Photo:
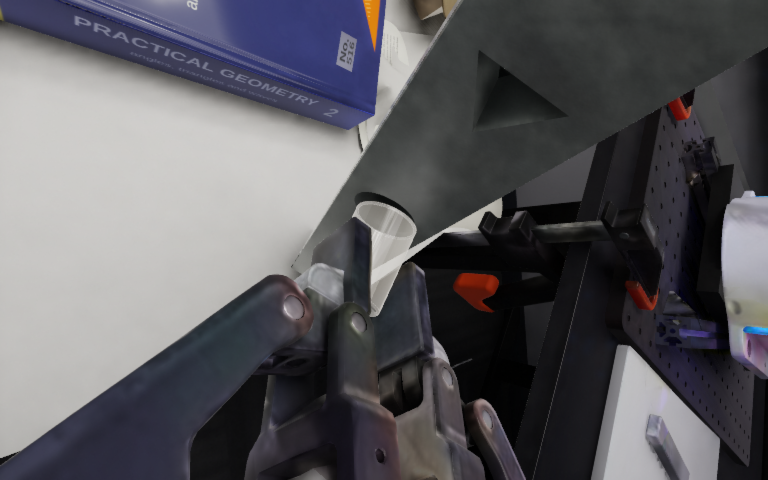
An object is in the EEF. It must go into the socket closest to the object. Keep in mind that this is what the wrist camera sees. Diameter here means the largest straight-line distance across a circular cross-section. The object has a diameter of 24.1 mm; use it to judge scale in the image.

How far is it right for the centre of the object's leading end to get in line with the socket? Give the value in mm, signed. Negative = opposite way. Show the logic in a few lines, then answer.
Leading end at (386, 220), socket at (384, 213)
Gap along the axis ≈ 2.9 mm
Pushed straight in, it lands at (389, 214)
Its miss has a component of 5.1 px right
Scale that way ≈ 2.65 px/mm
Offset = 5.1 / 2.65 = 1.9 mm
So: -1.9
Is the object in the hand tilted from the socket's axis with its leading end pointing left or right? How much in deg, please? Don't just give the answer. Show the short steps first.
Leading end at (386, 220)
10 mm back along its center line: (376, 242)
If it were straight, that would be at (374, 242)
The difference has a component of 1.6 px right
At about 2.75 px/mm, that's 1.6 / 2.75 = 0.6 mm
Its tail end leans asin(0.6 / 10) = 3° that way, so its leading end points left
So: 3° left
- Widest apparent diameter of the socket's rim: 67 px
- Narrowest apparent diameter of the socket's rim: 28 px
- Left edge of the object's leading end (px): (356, 206)
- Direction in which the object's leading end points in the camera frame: [0.37, -0.84, 0.40]
